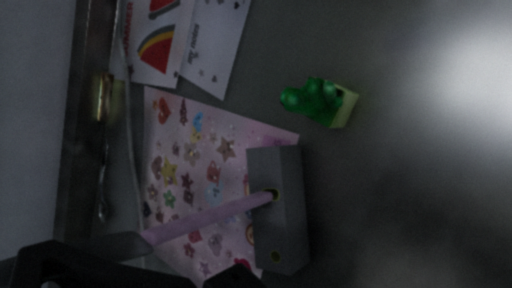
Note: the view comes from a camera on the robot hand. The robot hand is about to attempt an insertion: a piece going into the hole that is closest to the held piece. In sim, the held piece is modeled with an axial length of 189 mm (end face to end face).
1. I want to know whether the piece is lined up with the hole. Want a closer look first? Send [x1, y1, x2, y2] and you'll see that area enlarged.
[210, 150, 310, 250]
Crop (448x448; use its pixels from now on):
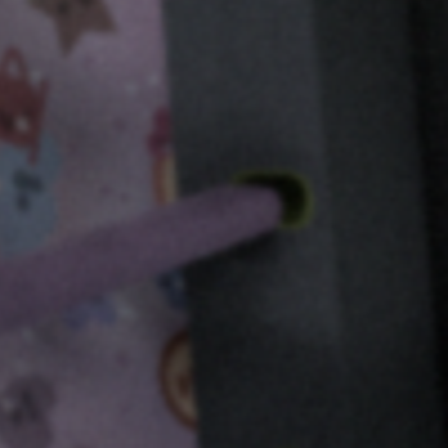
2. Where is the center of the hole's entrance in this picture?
x=269, y=199
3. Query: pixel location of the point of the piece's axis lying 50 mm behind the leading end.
x=56, y=274
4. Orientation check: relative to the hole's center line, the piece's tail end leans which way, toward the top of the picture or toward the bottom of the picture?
down
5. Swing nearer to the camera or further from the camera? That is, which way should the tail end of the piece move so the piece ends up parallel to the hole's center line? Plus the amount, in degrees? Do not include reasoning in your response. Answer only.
nearer, 2 degrees
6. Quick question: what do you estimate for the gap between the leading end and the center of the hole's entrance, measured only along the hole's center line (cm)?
0.19 cm
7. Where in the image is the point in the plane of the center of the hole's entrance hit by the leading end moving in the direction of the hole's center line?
x=261, y=202
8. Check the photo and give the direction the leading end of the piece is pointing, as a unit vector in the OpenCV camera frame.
[0.63, -0.09, 0.77]
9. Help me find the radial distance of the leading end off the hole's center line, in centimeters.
0.19 cm
